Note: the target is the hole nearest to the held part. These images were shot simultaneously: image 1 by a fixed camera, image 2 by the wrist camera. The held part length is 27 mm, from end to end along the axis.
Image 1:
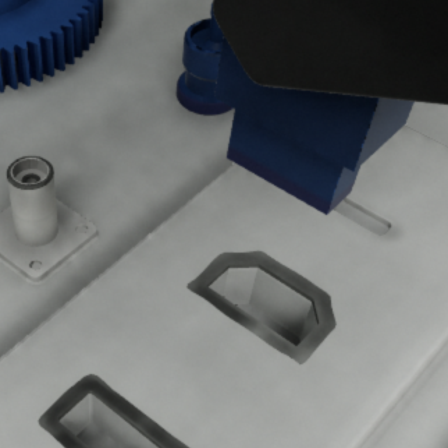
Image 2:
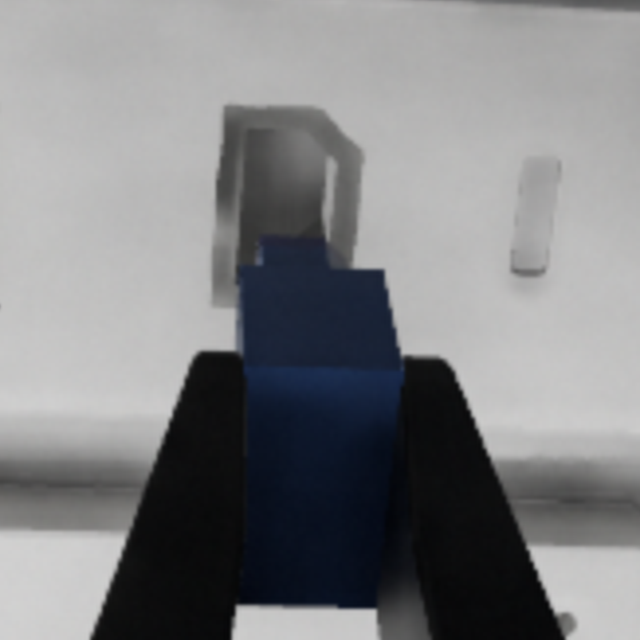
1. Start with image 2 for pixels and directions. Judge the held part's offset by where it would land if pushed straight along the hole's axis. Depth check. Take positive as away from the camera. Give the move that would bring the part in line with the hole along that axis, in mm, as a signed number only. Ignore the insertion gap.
+1.6

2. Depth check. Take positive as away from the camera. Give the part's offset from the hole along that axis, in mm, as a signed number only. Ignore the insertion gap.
-1.6

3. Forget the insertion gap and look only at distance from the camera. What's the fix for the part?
Move it away from the camera.
